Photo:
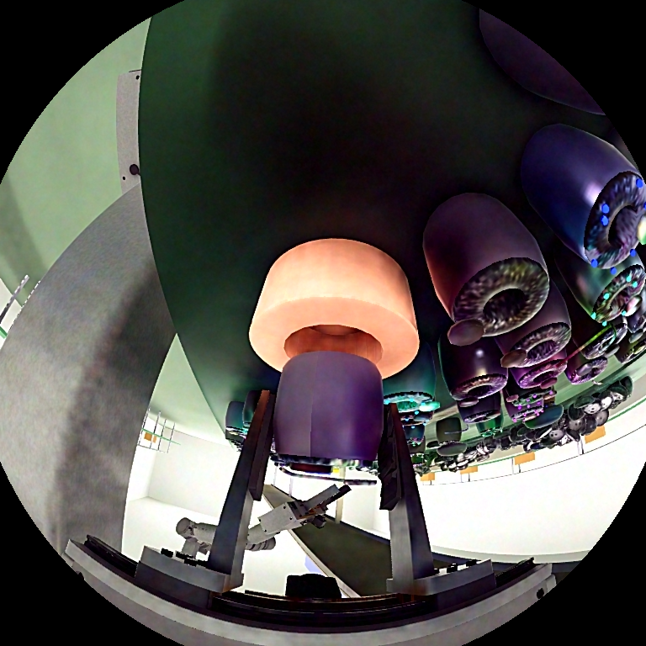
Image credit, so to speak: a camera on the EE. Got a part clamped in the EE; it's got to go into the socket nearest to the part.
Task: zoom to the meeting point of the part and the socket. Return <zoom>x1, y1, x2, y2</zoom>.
<zoom>220, 290, 470, 540</zoom>
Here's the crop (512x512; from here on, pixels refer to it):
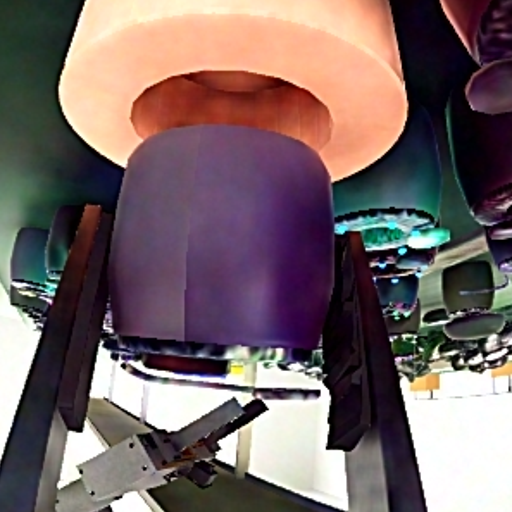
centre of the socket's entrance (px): (231, 130)
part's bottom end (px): (228, 167)
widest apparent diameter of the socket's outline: 203 px
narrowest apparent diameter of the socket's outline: 101 px
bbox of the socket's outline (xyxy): [130, 70, 333, 172]
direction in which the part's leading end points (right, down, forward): [0.08, -0.83, 0.55]
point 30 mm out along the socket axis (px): (222, 241)
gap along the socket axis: 11 mm
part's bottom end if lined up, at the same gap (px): (228, 166)
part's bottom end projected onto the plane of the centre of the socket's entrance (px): (231, 131)
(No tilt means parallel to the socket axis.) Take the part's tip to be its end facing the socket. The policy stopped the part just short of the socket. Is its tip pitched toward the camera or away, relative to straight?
Its tip is pitched toward the camera.
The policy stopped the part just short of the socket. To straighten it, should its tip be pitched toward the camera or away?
Its tip should be pitched away from the camera.
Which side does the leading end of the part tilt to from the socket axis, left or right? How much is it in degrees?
0°
